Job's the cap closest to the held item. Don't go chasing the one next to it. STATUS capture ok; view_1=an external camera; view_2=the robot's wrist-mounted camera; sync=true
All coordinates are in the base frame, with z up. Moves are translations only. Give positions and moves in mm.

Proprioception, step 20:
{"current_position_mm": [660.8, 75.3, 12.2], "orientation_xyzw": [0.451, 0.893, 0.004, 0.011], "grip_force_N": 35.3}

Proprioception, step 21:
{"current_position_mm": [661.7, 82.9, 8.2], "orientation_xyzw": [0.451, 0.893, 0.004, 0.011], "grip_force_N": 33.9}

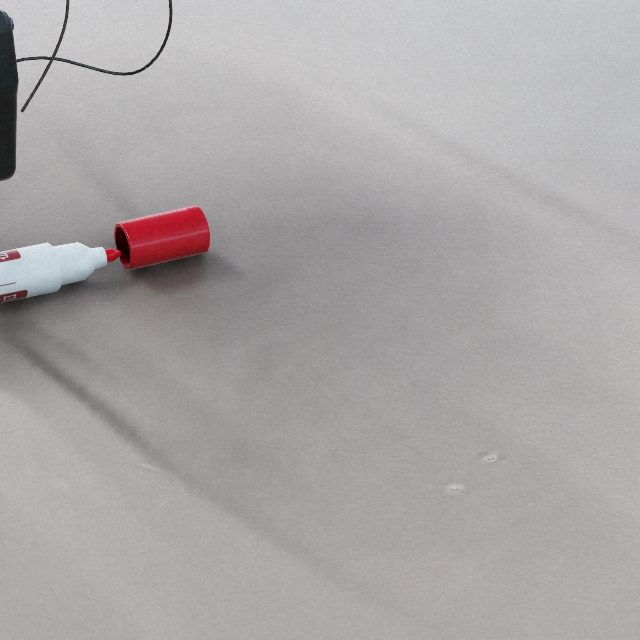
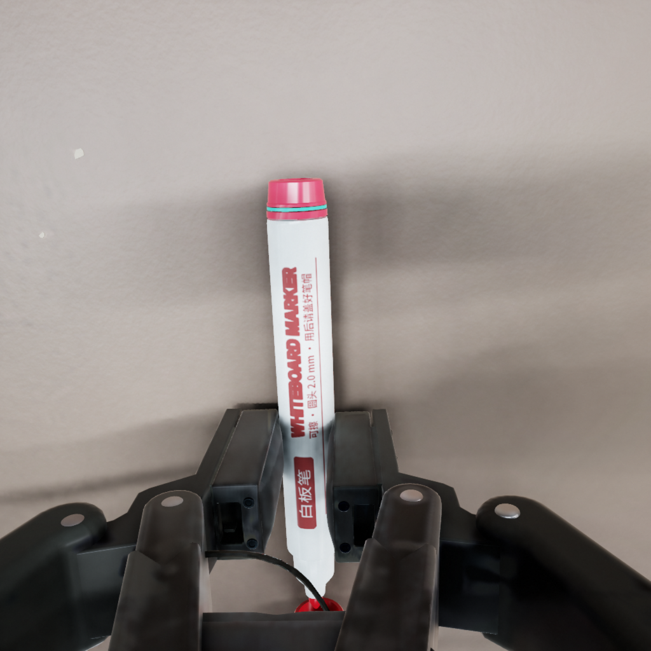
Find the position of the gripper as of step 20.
[660.8, 75.3, 12.2]
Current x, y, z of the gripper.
[661.7, 82.9, 8.2]
